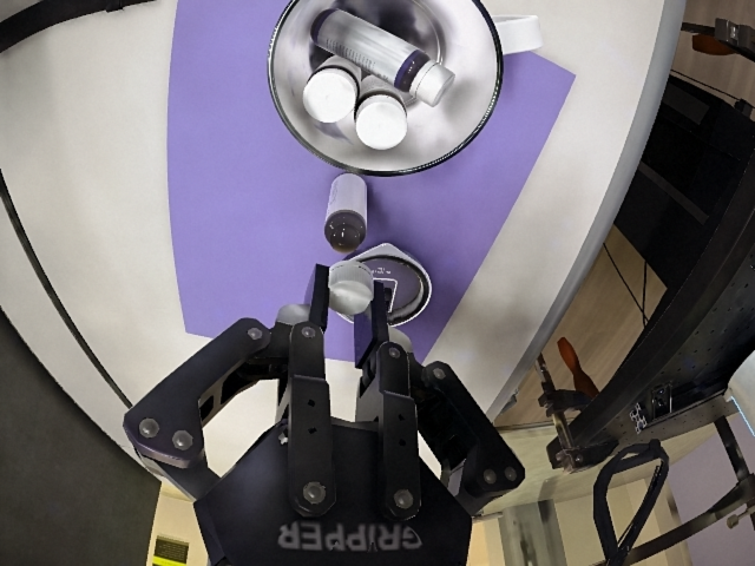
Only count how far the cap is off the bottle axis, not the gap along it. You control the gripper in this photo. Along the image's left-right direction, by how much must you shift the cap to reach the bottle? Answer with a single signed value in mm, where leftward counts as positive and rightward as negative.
+3.3 mm
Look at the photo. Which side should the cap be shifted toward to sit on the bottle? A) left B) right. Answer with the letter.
A
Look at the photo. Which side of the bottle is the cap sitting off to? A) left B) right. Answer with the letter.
B
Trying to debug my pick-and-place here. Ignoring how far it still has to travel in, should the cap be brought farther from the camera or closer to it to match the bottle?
Farther
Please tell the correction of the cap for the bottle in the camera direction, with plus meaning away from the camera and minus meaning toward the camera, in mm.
+4.7 mm
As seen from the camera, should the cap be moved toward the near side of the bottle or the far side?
far
